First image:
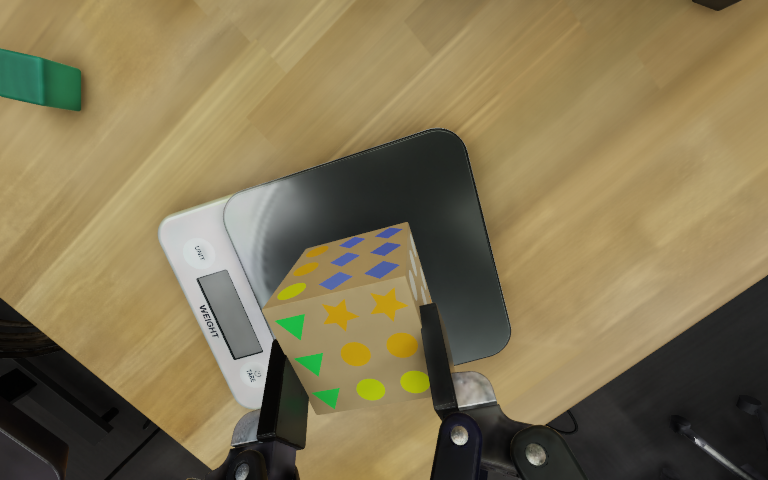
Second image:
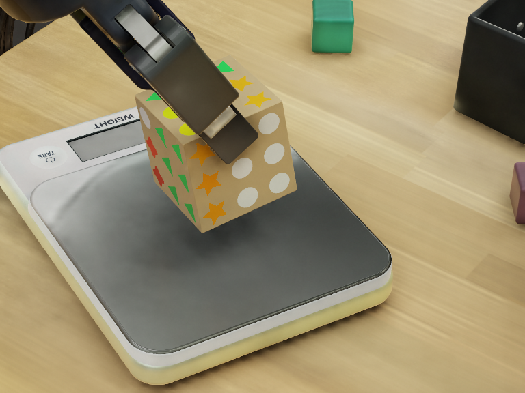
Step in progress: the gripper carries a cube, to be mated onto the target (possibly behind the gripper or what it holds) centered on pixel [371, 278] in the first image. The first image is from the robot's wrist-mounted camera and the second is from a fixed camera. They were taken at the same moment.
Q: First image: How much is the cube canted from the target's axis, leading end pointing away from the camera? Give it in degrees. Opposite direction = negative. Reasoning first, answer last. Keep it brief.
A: Leading end at [372, 281]
50 mm back along its center line: [357, 344]
If it were straight, that would be at [365, 326]
The difference has a component of 19.6 px away from the camera
At about 2.3 px/mm, that's 19.6 / 2.3 = 8.5 mm
Its tail end leans asin(8.5 / 50) = 10° that way, so its leading end points towards the camera
Answer: -10

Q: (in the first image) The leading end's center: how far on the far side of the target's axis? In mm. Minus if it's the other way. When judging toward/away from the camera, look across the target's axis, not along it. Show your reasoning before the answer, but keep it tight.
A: The first image: leading end at [372, 281], target at [371, 278]
The second image: leading end at [224, 186], target at [207, 225]
Let g be the gap along the axis, d the offset away from the first image's camera, and s the offset to the right in the first image
s ≈ 0.6 mm
In the first image it looks 1.2 mm out along the axis: 0.35 g + 0.94 d = 1.2
In the second image it looks 20.5 mm out along the axis: 0.77 g - 0.02 d - 0.64 s = 20.5
Solving: g = 26.9 mm, d = -8.7 mm
Answer: -8.7

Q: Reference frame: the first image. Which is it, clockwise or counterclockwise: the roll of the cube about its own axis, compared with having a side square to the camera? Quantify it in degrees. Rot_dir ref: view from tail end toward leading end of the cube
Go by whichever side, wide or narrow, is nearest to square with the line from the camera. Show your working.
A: Across its leading end, its midline runs from [325, 292] to [422, 269]
Square to the camera, that would run from [322, 269] to [422, 292]
So it's rolled about 29° counterclockwise
Answer: 29° counterclockwise

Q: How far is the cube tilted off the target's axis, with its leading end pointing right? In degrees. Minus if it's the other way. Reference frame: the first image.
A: 2

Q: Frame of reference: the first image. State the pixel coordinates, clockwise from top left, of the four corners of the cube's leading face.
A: [306, 248], [408, 221], [435, 312], [342, 332]

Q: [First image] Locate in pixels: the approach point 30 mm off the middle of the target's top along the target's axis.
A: [368, 298]

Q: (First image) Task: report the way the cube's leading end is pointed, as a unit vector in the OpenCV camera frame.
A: [0.08, -0.39, 0.92]

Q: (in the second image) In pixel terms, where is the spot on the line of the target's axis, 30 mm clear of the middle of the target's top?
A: [208, 181]

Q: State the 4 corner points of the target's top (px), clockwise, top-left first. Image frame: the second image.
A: [18, 187], [260, 111], [406, 266], [143, 362]

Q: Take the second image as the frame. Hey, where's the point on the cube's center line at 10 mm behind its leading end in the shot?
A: [221, 170]

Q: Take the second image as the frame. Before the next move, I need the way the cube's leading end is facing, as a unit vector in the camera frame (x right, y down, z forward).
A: [0.14, 0.79, 0.60]

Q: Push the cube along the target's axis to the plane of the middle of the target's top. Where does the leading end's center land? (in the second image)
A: [224, 226]

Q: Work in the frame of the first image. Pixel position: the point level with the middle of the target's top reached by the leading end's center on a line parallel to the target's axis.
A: [374, 265]

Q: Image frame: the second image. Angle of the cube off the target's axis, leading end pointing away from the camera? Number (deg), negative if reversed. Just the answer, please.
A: -2
